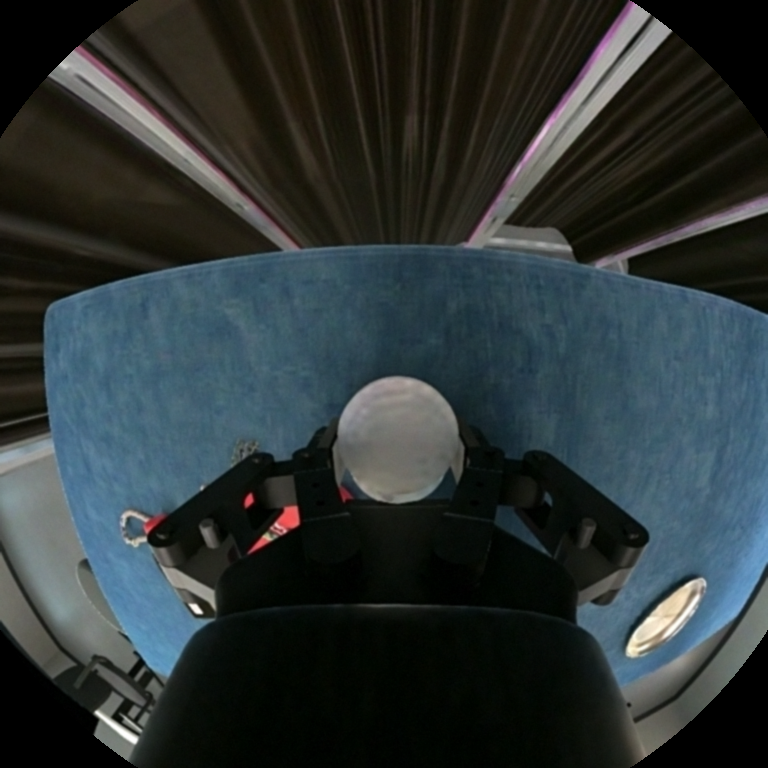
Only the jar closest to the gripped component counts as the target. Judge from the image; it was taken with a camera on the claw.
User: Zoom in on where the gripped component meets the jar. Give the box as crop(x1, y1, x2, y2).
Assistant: crop(250, 290, 550, 590)
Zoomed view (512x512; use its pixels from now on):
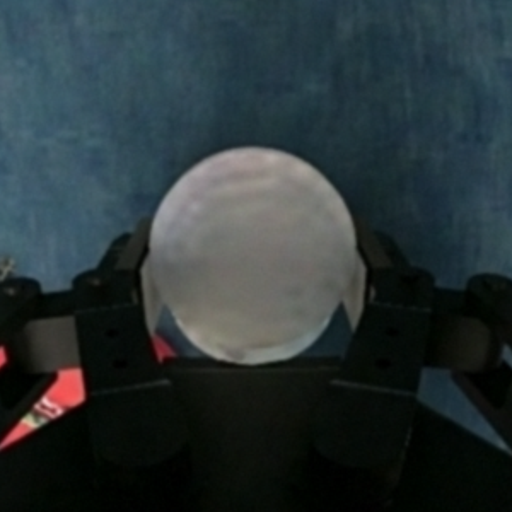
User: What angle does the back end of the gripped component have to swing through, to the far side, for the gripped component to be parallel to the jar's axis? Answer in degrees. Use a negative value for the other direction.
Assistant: 0
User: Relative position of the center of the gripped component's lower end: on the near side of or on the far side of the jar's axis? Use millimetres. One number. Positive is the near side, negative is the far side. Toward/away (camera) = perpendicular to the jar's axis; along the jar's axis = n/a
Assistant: 14.9
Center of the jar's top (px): x=252, y=291
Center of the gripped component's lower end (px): x=252, y=245
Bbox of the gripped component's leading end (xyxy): [155, 147, 349, 333]
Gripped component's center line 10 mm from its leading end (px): x=252, y=256
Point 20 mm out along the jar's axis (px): x=252, y=319
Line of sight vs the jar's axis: 21 degrees
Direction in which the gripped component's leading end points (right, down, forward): [0.05, -0.12, 0.99]
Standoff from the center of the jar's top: 5.0 mm
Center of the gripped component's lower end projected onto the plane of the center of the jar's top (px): x=252, y=240
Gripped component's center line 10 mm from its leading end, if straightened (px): x=252, y=256
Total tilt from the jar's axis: 0 degrees
